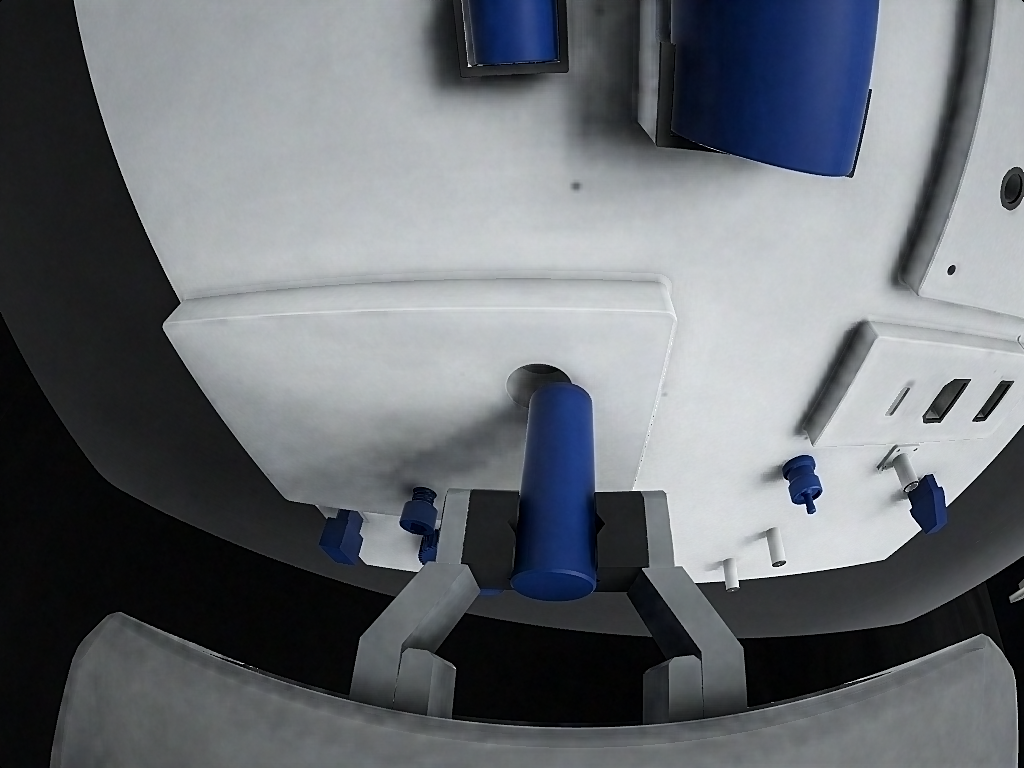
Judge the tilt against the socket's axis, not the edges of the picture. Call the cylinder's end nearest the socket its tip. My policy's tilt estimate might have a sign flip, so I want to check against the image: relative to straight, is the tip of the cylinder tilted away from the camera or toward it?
The tip is tilted away from the camera.
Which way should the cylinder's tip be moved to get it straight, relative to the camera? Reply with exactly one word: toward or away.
toward
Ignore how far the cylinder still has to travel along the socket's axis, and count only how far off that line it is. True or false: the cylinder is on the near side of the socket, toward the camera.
False
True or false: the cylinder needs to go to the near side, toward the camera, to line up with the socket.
True
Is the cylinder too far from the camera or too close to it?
Too far from the camera, by 3.6 mm.
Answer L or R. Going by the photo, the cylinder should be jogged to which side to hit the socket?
L
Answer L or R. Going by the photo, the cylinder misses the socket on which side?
R
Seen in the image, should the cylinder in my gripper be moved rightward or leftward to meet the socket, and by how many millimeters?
Leftward, 5.8 mm
